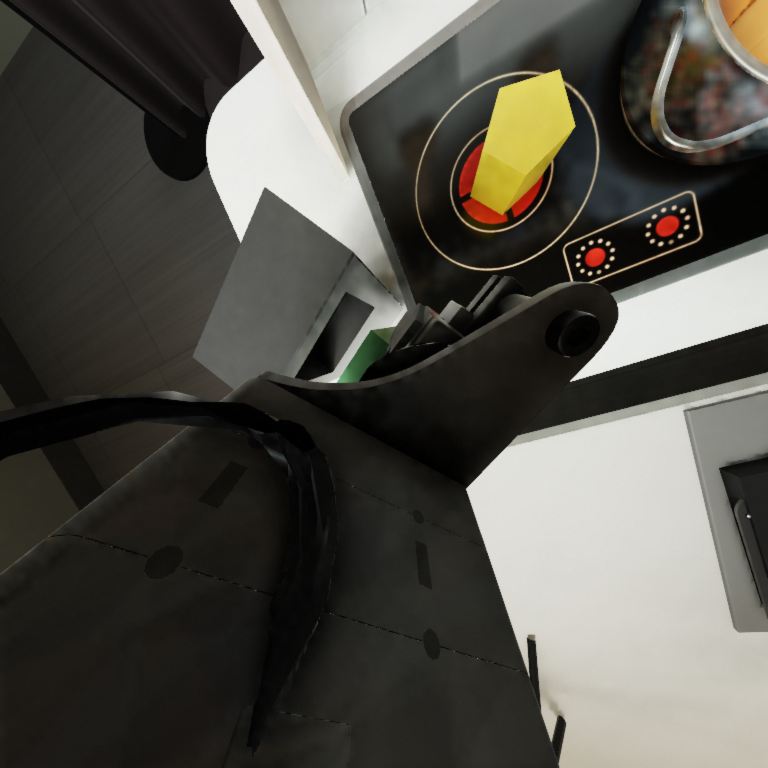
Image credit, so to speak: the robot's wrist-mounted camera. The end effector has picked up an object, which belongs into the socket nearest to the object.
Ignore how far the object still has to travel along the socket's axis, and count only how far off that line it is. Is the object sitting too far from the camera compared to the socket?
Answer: Yes
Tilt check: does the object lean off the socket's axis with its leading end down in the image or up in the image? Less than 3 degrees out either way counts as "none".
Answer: none
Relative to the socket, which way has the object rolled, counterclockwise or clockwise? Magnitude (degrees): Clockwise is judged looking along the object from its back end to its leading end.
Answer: Counterclockwise, 7 degrees
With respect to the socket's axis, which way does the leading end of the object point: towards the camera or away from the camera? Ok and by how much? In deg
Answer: Away, 1 degree
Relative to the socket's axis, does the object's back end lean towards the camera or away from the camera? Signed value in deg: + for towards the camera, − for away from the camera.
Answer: 1
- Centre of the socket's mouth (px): (337, 341)
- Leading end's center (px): (362, 362)
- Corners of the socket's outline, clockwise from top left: (345, 291), (374, 307), (333, 372), (288, 387)
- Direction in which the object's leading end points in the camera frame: [-0.78, -0.63, 0.06]
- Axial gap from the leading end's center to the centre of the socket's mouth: 0.0132 m
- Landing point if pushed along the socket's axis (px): (339, 344)
